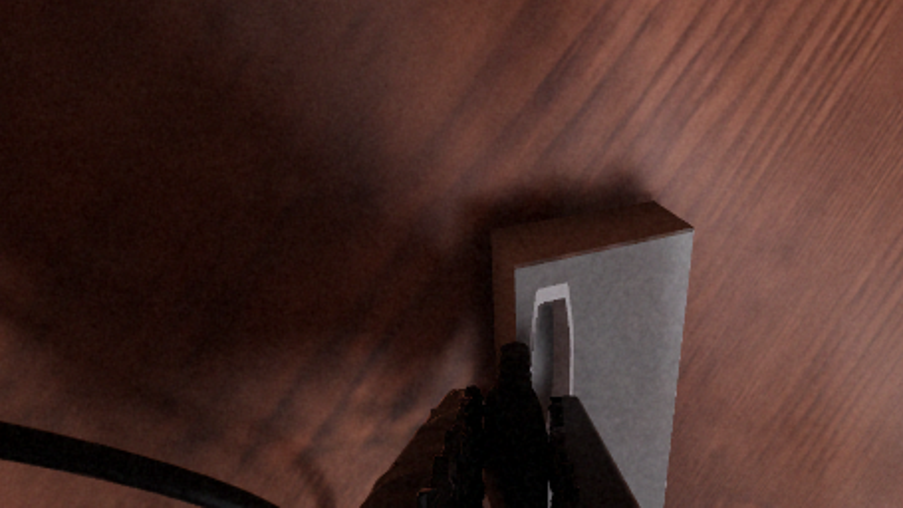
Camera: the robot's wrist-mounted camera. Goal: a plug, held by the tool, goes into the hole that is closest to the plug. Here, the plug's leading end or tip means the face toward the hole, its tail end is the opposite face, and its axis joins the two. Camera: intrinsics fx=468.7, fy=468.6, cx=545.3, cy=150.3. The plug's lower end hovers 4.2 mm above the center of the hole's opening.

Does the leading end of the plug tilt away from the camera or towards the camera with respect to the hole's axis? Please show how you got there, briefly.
If it were straight, the plug would be seen about 50° from end-on
It's seen about 41° from end-on
Its tail end leans 50 - 41 = 9° towards the camera, so its leading end points away from the camera
Final answer: away

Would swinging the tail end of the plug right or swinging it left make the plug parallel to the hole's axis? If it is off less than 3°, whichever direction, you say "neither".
left

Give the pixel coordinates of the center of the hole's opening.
[551, 388]

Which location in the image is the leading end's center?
[502, 433]

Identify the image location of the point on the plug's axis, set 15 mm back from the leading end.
[528, 492]

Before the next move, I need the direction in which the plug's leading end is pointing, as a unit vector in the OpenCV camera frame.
[-0.38, -0.11, 0.92]

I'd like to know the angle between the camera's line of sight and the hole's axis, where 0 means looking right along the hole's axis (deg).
49°

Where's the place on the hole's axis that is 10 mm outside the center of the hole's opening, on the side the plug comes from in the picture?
[571, 426]

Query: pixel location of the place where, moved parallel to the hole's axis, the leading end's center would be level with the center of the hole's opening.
[496, 416]

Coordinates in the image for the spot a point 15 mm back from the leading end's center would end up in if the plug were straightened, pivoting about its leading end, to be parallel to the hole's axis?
[527, 505]
